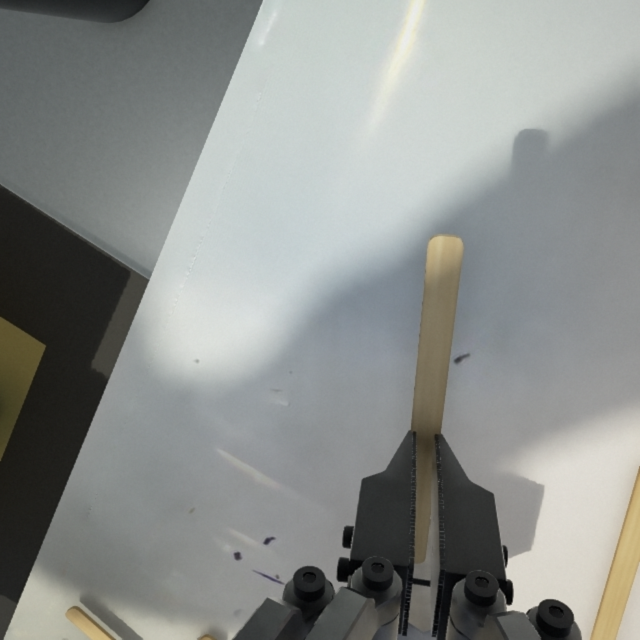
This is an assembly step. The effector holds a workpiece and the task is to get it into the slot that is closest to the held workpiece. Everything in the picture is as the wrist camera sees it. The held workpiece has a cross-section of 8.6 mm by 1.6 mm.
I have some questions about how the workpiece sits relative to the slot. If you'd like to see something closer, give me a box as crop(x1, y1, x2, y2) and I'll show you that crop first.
crop(340, 490, 460, 610)
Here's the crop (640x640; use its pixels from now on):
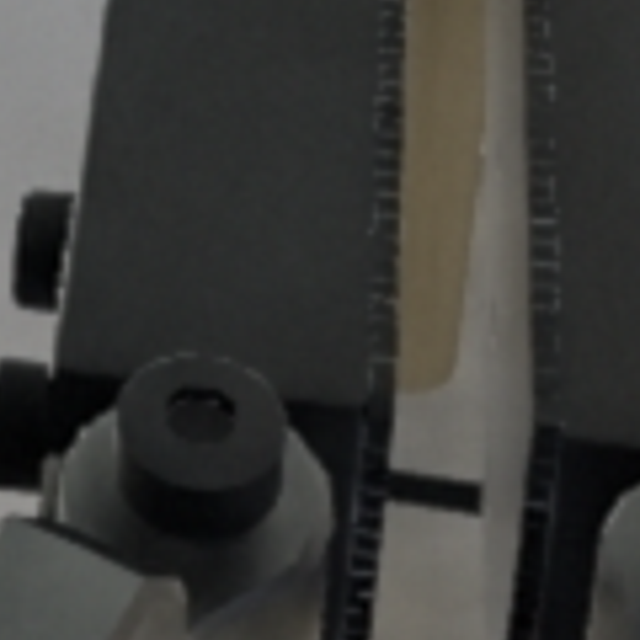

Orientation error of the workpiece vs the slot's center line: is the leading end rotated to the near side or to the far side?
far side

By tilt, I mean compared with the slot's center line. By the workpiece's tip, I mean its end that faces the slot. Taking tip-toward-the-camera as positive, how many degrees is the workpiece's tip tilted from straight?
-5 degrees

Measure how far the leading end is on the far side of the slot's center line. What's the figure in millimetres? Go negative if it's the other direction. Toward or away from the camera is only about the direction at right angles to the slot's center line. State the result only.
0.3

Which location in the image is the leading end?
(381, 379)

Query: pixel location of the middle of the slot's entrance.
(449, 494)

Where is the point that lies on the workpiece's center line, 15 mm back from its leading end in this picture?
(400, 202)

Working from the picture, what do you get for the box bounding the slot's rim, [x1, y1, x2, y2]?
[373, 468, 524, 520]

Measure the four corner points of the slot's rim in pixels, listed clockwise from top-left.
(374, 468), (524, 491), (524, 520), (373, 497)

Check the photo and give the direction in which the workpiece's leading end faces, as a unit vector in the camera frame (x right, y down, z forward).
[-0.01, 0.89, 0.46]

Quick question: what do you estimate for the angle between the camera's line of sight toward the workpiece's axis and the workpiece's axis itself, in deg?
42

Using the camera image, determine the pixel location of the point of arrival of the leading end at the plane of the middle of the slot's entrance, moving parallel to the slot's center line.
(370, 473)
